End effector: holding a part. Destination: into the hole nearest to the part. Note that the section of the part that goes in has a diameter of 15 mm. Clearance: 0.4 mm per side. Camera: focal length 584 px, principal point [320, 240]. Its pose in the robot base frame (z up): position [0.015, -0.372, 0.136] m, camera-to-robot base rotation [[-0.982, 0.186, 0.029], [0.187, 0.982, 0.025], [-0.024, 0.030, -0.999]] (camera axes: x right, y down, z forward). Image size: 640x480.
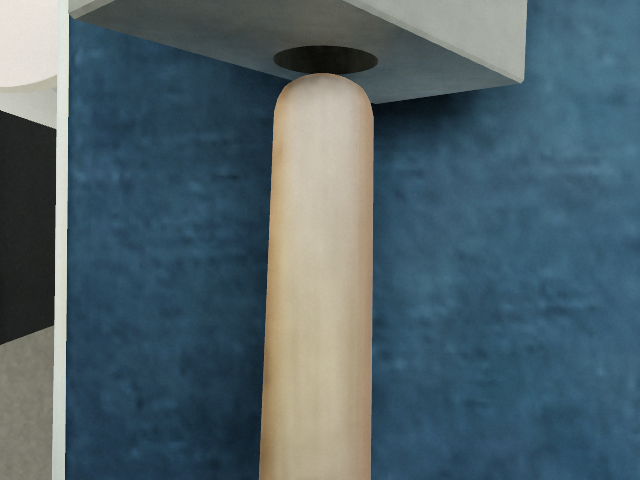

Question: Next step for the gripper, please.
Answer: Tilt the part's back end 11° further from the camera, pivoting on its leading end. Then guide it straight in.
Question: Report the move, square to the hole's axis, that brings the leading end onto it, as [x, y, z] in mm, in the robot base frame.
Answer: [0.0, 0.0, 0.0]
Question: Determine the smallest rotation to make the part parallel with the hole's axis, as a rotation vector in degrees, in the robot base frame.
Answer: [-11, 2, 0]
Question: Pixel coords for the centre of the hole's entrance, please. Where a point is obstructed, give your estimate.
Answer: [325, 61]
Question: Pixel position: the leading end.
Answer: [324, 85]
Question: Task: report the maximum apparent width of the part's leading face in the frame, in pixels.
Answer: 82 px
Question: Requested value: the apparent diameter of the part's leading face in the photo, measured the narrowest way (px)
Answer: 35 px
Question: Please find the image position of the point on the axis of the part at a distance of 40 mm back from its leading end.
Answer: [312, 356]
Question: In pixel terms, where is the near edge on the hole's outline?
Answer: [325, 45]
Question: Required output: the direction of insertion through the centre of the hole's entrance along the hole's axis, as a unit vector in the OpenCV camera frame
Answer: [0.03, -1.00, -0.03]
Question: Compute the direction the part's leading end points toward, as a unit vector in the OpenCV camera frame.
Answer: [0.04, -0.99, 0.17]
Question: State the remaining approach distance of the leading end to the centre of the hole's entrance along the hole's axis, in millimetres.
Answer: 4 mm
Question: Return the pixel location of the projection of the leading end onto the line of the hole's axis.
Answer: [324, 85]
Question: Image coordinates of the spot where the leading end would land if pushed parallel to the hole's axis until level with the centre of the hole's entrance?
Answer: [325, 61]
